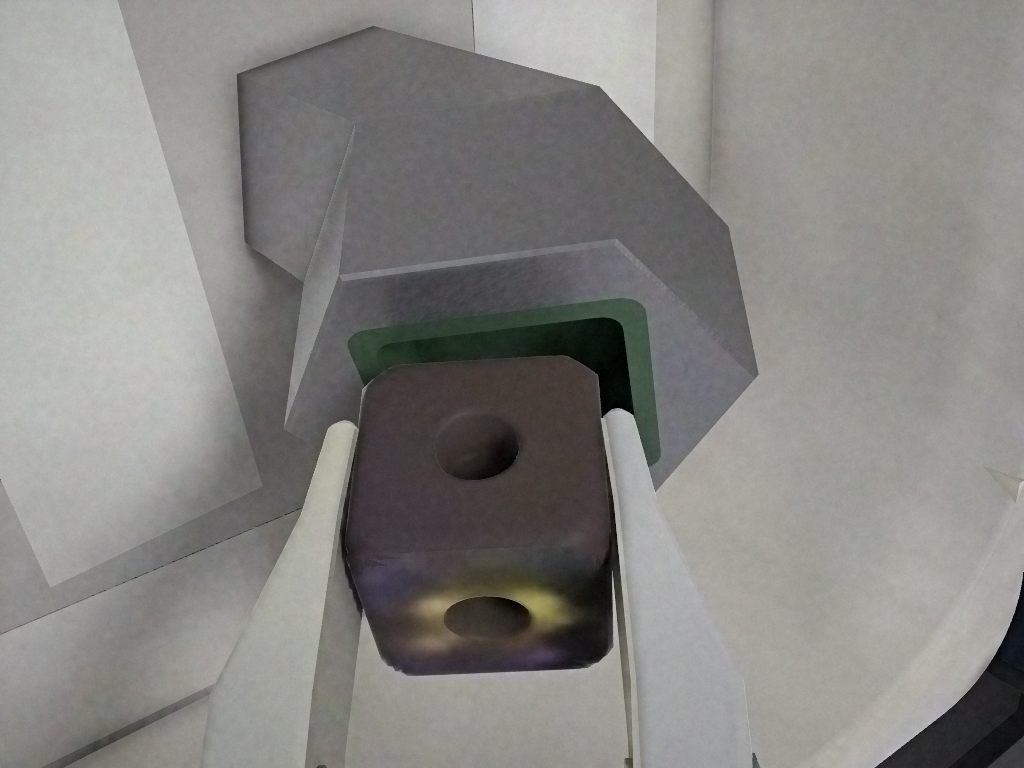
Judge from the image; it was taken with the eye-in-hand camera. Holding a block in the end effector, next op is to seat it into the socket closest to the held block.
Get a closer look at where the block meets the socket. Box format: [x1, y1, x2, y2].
[160, 160, 680, 680]
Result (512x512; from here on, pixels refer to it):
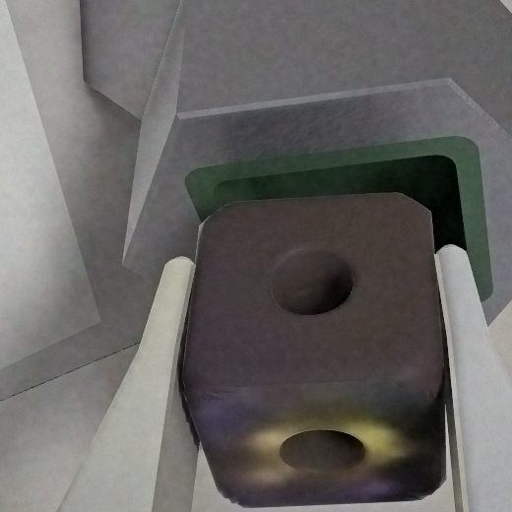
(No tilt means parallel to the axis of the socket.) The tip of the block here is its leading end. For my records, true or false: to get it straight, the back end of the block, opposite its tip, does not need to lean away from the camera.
False
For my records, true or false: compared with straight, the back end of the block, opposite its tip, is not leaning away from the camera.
True
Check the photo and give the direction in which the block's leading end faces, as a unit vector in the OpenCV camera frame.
[-0.01, -0.74, 0.67]
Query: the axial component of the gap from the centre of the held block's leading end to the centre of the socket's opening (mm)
6.5 mm
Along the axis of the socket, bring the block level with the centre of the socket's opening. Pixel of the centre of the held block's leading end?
[324, 230]
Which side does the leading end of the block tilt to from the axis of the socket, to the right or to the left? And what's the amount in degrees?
right, 1°
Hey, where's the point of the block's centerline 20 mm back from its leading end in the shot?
[323, 367]
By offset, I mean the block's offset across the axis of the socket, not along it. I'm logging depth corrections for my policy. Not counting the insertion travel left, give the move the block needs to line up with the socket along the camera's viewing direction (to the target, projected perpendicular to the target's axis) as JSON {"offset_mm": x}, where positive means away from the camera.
{"offset_mm": 3.3}
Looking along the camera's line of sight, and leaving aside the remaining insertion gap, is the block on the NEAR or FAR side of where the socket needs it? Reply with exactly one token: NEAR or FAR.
NEAR
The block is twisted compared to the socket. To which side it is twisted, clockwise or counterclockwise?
Clockwise
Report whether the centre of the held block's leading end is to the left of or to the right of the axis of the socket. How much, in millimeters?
left, 4.2 mm
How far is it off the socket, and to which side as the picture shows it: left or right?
4.2 mm to the left
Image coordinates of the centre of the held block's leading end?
[324, 262]
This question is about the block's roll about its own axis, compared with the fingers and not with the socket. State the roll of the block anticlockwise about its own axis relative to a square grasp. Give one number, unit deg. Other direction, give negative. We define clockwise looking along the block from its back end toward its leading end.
1
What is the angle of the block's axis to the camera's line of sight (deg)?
50°
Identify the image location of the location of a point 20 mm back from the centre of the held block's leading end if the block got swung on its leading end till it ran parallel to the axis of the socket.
[325, 372]
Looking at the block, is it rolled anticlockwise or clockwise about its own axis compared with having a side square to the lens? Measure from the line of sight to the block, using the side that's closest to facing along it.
anticlockwise
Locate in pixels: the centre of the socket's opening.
[349, 241]
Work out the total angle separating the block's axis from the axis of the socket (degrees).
4°
